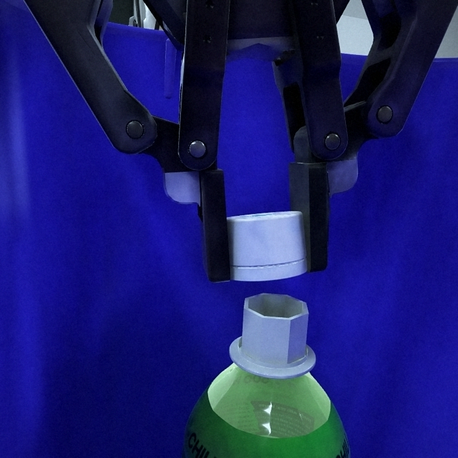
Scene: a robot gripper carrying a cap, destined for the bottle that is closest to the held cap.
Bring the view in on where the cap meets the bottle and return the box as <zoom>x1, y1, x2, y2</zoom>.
<zoom>190, 190, 340, 340</zoom>
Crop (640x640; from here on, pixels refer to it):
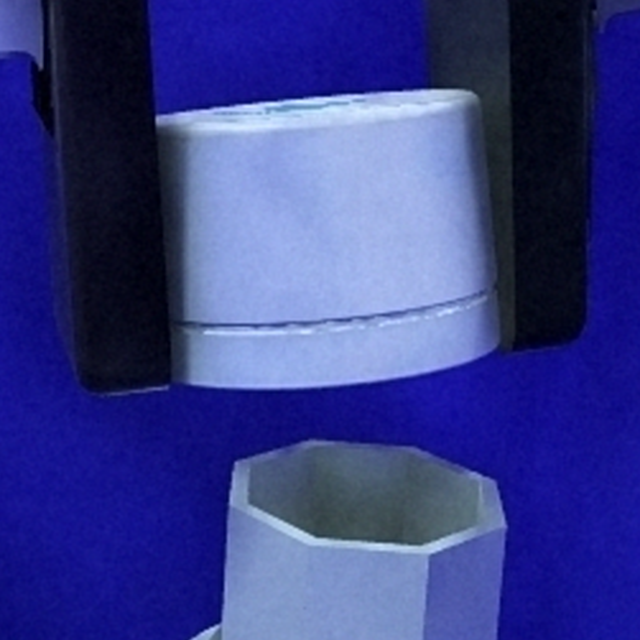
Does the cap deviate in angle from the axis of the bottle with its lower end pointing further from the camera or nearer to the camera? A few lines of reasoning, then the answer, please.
If it were straight, the cap would be seen about 72° from end-on
It's seen about 79° from end-on
Its upper end leans 79 - 72 = 7° further from the camera, so its lower end points nearer to the camera
=> Nearer
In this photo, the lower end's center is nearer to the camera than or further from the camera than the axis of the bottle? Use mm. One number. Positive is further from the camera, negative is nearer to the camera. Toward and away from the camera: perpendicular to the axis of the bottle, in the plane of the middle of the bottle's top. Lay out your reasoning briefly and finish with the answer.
Lower end at (320,353), bottle at (365,492)
Gap along the axis ≈ 12.6 mm
Pushed straight on, it lands at (311,494)
Its miss has a component of 6.1 px nearer to the camera
Scale that way ≈ 4.6 px/mm
Offset = 6.1 / 4.6 = 1.3 mm
=> -1.3
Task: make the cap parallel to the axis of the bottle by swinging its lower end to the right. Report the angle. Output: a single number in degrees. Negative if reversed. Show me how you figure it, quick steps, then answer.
Lower end at (320,353)
20 mm back along its center line: (299,115)
If it were straight, that would be at (335,118)
The difference has a component of 36.8 px to the left
At about 12.25 px/mm, that's 36.8 / 12.25 = 3.0 mm
Its upper end leans asin(3.0 / 20) = 9° that way, so its lower end points to the right
=> -9
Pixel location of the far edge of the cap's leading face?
(328,322)
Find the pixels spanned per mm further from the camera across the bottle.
4.6
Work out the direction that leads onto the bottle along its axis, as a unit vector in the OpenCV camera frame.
[-0.04, 0.98, 0.22]
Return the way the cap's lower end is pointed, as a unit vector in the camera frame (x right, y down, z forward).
[0.09, 0.99, 0.08]
